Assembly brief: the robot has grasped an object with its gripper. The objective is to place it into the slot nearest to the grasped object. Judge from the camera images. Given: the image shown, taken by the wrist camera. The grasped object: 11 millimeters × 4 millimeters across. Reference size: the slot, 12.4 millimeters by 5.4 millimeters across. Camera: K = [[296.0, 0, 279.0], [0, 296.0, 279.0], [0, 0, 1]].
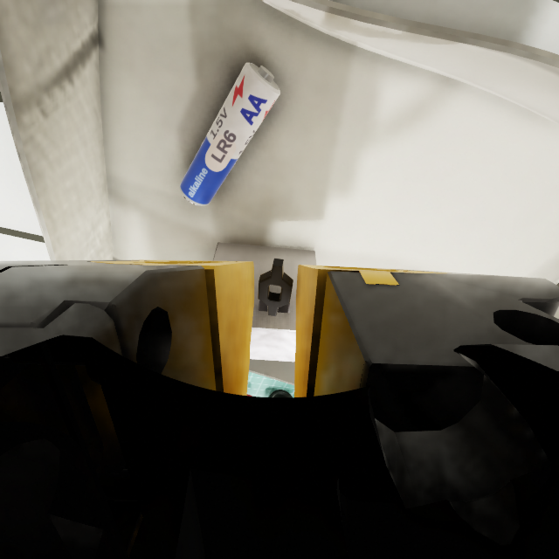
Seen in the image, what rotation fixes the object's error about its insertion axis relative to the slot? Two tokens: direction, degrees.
anticlockwise 6
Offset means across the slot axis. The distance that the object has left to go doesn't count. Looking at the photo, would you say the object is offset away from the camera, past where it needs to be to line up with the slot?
No
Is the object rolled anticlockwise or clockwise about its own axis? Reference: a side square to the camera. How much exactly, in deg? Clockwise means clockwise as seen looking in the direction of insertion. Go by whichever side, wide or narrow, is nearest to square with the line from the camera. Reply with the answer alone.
clockwise, 3°
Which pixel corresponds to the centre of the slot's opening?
(274, 306)
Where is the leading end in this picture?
(272, 312)
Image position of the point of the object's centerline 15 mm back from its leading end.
(275, 282)
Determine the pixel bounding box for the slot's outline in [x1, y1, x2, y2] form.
[258, 300, 290, 313]
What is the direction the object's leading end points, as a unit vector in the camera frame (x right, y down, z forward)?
[-0.09, 0.72, 0.69]
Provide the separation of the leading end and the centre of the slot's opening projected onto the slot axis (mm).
5.1 mm
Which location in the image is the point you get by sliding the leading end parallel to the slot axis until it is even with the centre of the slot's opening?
(271, 320)
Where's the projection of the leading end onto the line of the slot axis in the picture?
(275, 297)
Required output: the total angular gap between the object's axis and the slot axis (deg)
1°
